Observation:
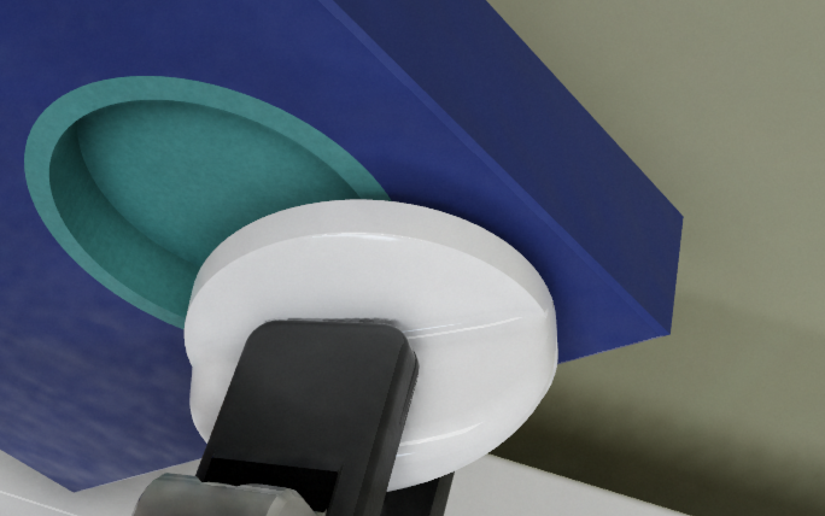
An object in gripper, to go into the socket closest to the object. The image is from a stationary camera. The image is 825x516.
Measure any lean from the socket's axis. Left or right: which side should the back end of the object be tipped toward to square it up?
Left
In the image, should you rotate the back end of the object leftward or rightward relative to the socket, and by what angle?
Leftward, 8.3°
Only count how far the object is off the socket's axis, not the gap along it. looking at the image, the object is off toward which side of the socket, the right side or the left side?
the right side
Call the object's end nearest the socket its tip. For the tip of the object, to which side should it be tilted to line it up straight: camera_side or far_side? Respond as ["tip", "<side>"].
["tip", "camera_side"]
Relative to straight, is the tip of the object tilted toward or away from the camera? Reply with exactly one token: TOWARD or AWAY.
AWAY
